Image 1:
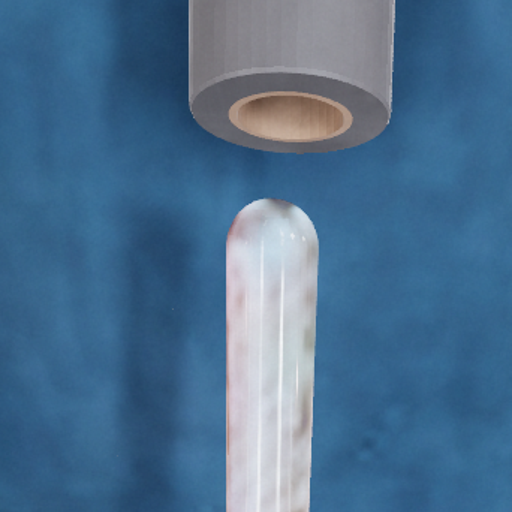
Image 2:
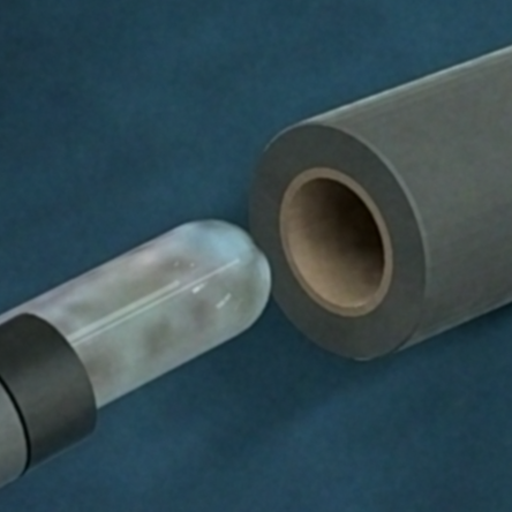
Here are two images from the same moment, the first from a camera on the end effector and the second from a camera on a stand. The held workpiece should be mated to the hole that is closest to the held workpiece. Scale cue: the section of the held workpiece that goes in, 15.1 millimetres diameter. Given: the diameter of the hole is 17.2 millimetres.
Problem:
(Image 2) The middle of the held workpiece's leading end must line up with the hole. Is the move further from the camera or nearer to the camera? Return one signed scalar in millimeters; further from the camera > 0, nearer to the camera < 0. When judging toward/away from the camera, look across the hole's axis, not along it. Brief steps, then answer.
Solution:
Image 2: leading end at (254, 257), hole at (335, 242)
Image 1: leading end at (273, 198), hole at (290, 119)
Let g be the gap along the axis, d the offset away from image 2's camera, and s the offset downward in image 2
s ≈ -2.0 mm
In image 2 it looks 10.1 mm out along the axis: 0.74 g + 0.67 d = 10.1
In image 1 it looks -2.5 mm across the axis (right is positive): -0.57 d + 0.82 s = -2.5
Solving: g = 12.3 mm, d = 1.5 mm
So: -1.5

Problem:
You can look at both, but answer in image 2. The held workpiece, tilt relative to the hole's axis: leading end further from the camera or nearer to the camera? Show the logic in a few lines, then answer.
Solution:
Leading end at (254, 257)
20 mm back along its center line: (132, 319)
If it were straight, that would be at (138, 302)
The difference has a component of 12.9 px further from the camera
At about 5.17 px/mm, that's 12.9 / 5.17 = 2.5 mm
Its back end leans asin(2.5 / 20) = 7° that way, so its leading end points nearer to the camera
So: nearer

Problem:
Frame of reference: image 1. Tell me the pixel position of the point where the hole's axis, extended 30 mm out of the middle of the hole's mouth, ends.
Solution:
(287, 310)

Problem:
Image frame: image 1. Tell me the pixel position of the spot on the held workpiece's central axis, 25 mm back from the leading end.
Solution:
(270, 353)

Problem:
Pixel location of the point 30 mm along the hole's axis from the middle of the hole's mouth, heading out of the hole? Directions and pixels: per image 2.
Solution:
(165, 310)

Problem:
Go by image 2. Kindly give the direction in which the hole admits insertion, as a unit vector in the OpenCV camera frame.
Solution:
[0.65, -0.29, 0.70]

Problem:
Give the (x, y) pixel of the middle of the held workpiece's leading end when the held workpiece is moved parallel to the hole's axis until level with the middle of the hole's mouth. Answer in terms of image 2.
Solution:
(322, 230)

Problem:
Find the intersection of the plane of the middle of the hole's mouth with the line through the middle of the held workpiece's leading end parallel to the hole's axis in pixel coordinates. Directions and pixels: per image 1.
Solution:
(274, 118)
